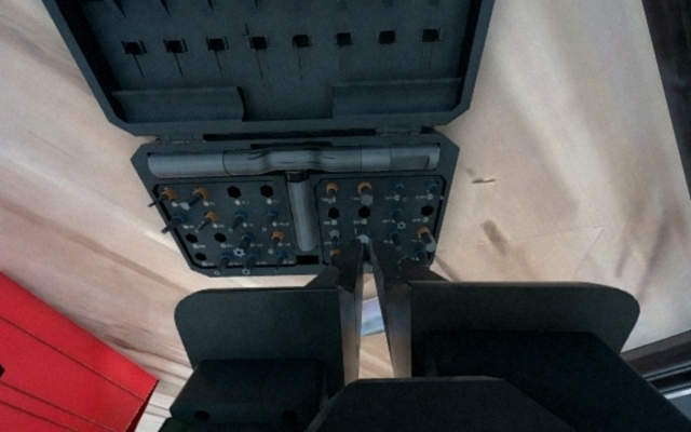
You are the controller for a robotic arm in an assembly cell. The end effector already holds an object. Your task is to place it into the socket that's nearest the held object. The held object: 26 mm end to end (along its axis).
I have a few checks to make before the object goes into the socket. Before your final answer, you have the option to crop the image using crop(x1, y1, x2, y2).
crop(310, 170, 420, 280)
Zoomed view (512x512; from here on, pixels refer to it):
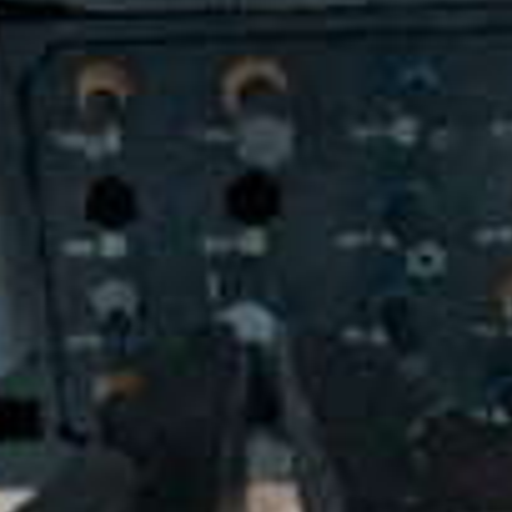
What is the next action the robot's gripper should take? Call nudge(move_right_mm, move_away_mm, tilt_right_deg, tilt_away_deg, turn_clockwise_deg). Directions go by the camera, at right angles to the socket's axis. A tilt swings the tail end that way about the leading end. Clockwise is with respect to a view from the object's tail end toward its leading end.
nudge(3.0, -4.6, 0, -4, 0)
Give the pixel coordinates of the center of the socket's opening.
x=254, y=199
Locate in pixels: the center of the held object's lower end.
x=238, y=272
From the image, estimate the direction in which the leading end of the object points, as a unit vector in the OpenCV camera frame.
[-0.02, -0.57, 0.82]
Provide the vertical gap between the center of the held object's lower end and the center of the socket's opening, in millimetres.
8.7 mm
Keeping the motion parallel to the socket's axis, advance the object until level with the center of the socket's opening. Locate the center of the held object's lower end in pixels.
x=234, y=233
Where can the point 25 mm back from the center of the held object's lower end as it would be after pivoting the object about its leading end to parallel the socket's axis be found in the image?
x=255, y=415
